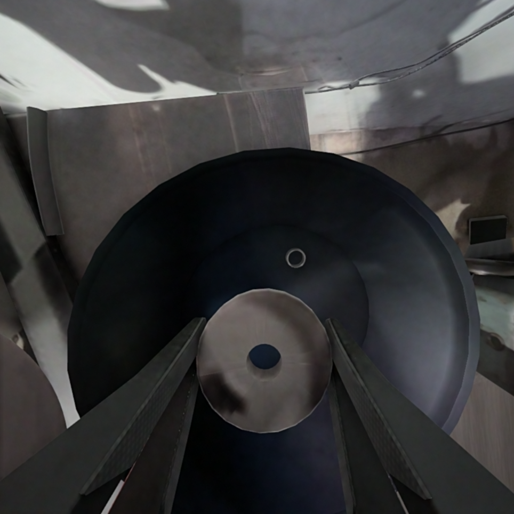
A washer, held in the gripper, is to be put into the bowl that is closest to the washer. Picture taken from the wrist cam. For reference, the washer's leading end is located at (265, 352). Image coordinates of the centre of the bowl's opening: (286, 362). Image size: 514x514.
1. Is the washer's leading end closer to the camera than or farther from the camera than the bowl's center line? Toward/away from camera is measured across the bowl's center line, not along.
closer
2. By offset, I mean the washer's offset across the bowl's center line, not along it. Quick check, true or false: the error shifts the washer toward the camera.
True
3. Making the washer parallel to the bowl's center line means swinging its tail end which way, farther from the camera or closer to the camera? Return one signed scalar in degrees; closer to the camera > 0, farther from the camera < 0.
-12
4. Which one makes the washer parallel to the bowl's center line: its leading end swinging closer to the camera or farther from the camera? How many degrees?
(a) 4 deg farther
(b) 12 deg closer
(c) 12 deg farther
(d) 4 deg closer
b
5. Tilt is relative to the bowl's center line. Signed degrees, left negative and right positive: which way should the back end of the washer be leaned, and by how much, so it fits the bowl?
+2°
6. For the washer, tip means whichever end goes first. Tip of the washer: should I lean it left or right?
Left.
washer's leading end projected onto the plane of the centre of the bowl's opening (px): (264, 343)
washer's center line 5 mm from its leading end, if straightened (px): (265, 360)
